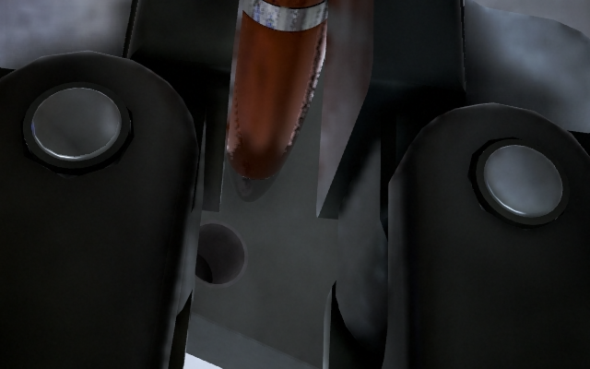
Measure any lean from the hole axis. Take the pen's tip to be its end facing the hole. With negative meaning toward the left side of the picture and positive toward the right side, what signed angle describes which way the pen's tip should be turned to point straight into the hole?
-19°
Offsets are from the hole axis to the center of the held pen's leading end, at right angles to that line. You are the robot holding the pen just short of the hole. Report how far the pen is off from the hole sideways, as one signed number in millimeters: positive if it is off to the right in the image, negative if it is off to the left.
+2.7 mm
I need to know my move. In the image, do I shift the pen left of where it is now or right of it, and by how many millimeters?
Left of it, 2.7 mm
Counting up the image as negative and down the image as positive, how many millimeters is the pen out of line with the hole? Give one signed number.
-9.3 mm
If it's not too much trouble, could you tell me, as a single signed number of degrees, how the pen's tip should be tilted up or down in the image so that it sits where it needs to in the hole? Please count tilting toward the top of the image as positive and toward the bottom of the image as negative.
+3°
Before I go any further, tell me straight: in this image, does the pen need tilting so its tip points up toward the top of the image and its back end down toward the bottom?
Yes
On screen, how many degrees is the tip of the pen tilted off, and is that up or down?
3°, down
